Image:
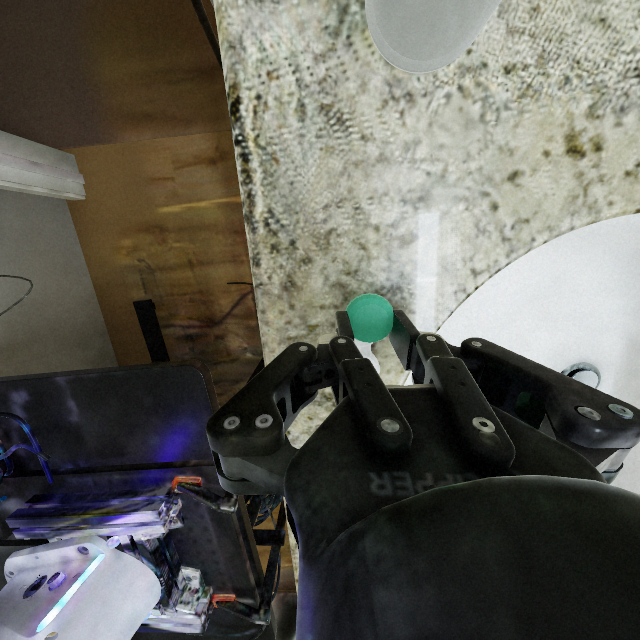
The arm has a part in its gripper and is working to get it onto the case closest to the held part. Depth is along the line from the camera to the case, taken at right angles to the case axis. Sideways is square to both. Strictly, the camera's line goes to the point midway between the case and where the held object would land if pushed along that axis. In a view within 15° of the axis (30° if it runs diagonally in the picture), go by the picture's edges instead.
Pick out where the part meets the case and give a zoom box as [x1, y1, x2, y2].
[320, 260, 430, 370]
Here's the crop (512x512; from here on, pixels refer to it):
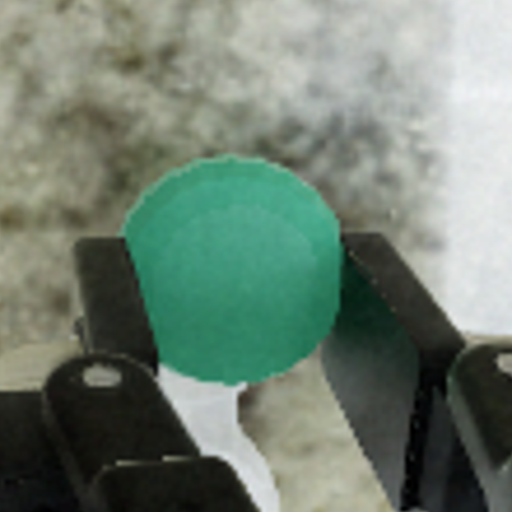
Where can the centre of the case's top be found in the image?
[188, 324]
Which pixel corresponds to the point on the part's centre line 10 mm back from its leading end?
[235, 285]
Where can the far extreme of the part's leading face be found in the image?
[260, 367]
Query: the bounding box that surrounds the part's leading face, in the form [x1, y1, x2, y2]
[110, 153, 341, 373]
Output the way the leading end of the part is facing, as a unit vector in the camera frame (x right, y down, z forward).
[0.05, -0.27, 0.96]
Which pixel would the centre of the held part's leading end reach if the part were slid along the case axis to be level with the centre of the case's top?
[218, 250]
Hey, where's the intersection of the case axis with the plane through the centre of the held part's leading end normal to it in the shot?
[193, 342]
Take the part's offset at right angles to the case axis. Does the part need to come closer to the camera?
No.
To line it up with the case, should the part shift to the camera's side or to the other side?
the other side
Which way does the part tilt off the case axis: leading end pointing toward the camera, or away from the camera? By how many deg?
Away, 1°
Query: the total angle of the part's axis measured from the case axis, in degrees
1°
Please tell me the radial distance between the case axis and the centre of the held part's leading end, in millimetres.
12.1 mm
